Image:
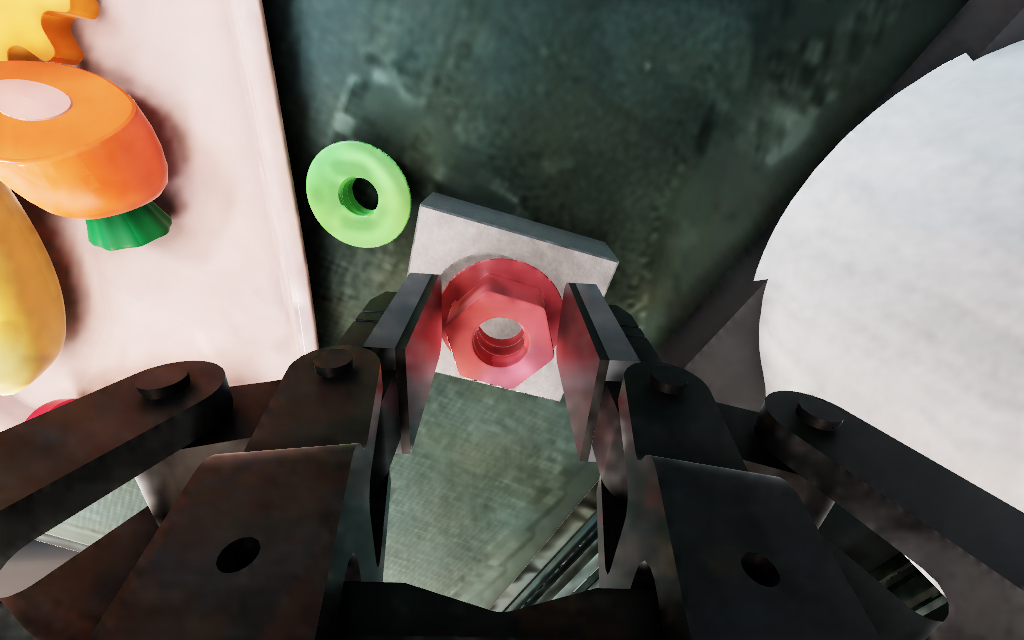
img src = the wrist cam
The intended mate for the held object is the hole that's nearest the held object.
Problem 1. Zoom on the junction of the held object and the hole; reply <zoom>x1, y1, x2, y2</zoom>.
<zoom>360, 90, 690, 420</zoom>
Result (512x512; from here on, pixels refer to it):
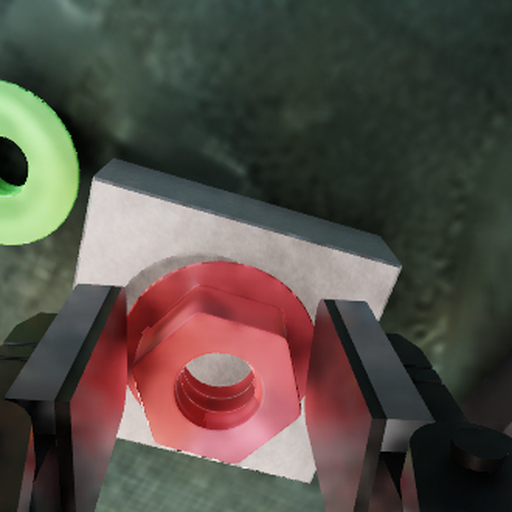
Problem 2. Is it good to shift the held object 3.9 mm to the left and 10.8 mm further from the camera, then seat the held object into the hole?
Yes. It's already straight, so go ahead.
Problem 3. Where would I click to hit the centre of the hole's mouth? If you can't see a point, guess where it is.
[199, 340]
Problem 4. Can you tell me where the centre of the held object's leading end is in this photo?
[219, 355]
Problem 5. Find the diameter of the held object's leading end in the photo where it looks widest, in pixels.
197 px
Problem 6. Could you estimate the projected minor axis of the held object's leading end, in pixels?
177 px
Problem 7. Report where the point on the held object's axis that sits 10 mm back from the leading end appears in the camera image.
[218, 383]
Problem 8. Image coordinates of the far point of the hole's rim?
[193, 417]
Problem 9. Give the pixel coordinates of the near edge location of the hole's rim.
[207, 253]
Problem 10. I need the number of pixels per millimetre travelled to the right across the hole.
4.6
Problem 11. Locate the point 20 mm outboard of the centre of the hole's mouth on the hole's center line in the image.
[194, 385]
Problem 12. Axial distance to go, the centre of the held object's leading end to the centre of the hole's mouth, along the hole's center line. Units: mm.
28.0 mm
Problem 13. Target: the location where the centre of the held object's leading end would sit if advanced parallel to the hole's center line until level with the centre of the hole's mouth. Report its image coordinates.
[222, 295]
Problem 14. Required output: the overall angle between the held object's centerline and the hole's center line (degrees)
1 degree
